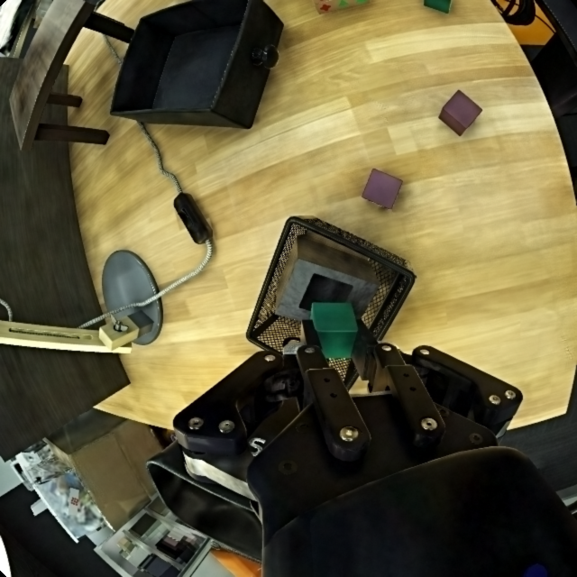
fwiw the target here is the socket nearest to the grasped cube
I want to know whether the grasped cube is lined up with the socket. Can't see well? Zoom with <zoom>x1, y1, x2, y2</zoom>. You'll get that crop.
<zoom>270, 230, 410, 370</zoom>
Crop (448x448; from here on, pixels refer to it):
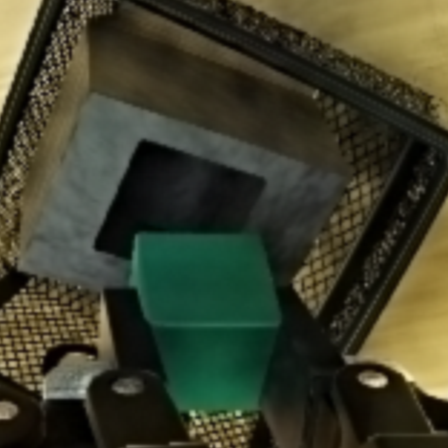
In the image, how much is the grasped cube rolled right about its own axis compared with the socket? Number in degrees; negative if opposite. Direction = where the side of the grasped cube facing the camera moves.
-17.0
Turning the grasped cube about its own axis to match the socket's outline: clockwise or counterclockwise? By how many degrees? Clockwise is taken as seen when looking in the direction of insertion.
17.0° clockwise
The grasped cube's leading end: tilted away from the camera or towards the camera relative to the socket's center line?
Towards
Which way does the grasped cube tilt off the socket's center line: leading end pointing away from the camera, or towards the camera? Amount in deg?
5.6° towards
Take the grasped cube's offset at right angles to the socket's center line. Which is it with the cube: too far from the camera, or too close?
Too far from the camera, 14.5 mm.
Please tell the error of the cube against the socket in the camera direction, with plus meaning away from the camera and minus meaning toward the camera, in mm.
+14.5 mm
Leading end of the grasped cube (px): (190, 277)
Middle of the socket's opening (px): (178, 214)
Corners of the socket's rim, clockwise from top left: (140, 137), (268, 179), (212, 283), (90, 248)
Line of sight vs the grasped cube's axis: 44.2°
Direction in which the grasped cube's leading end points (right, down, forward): [-0.01, -0.61, 0.79]
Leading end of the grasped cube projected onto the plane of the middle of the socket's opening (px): (189, 271)
